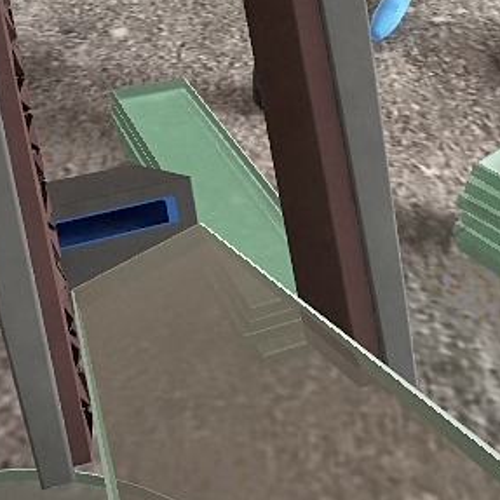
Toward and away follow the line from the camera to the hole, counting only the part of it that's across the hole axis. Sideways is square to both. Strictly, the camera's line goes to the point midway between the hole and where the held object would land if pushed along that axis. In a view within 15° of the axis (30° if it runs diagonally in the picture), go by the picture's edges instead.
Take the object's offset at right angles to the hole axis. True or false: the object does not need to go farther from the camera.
True

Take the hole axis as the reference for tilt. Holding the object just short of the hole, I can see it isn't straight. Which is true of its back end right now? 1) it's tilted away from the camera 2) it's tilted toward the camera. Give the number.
2

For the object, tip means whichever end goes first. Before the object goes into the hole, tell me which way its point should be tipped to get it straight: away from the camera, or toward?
Toward

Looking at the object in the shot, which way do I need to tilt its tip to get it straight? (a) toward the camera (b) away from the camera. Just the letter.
a

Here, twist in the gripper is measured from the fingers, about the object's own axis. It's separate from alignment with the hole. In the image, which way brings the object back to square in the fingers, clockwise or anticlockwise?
clockwise

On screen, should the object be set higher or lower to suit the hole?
higher

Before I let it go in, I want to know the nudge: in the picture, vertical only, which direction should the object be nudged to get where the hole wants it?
Up

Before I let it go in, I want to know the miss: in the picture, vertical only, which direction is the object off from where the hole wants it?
Down

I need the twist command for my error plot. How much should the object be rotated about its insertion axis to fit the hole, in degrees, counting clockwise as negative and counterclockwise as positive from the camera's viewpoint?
-16°

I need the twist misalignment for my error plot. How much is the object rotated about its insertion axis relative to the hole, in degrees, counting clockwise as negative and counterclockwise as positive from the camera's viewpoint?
16°

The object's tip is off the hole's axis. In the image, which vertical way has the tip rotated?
Up

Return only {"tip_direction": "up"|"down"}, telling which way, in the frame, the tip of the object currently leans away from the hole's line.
{"tip_direction": "up"}
